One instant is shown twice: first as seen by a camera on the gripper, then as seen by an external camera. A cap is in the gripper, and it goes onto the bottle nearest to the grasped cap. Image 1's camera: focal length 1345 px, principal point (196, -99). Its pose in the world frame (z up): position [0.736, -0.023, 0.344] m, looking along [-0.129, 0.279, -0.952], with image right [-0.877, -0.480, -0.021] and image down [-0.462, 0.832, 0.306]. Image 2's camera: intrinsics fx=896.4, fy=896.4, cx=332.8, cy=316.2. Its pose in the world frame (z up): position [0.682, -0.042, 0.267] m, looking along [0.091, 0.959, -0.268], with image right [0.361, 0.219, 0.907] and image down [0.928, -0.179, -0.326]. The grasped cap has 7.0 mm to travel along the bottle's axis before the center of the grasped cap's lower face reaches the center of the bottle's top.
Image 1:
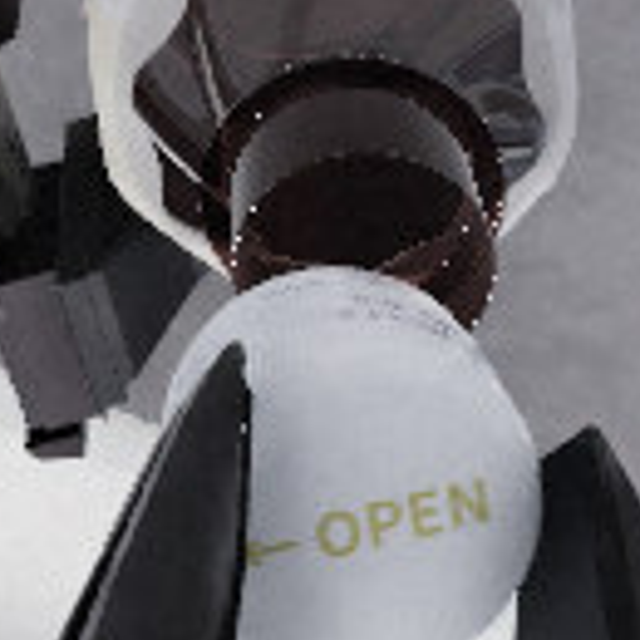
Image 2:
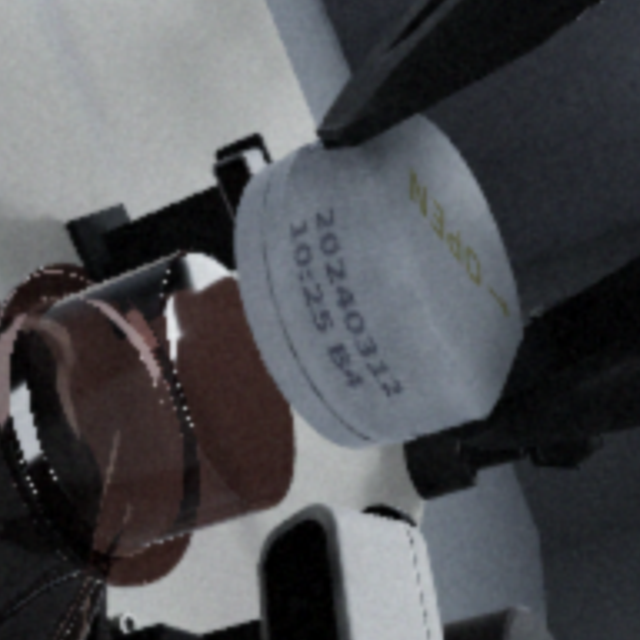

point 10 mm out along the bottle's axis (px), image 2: (338, 340)
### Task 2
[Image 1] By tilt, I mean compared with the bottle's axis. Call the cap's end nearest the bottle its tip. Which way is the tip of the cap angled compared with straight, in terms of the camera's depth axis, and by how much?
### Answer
Away from the camera, 10°
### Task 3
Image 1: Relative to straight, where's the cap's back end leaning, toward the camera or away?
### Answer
It's leaning toward the camera.
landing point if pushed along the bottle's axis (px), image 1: (322, 375)
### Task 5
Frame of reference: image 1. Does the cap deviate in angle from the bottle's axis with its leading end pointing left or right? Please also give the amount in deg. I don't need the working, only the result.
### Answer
left, 8 degrees
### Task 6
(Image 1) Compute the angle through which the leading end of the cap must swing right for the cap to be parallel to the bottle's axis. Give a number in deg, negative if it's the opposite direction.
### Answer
8
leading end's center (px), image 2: (326, 303)
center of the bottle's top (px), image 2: (237, 375)
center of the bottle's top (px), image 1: (363, 271)
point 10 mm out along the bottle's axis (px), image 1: (374, 338)
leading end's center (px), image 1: (327, 425)
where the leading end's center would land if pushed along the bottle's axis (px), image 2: (265, 326)
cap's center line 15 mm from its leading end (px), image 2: (461, 256)
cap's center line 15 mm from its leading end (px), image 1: (362, 522)
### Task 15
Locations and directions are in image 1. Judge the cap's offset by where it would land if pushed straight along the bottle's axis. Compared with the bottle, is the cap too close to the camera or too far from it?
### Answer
Too far
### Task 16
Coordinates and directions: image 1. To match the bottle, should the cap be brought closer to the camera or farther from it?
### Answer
Closer
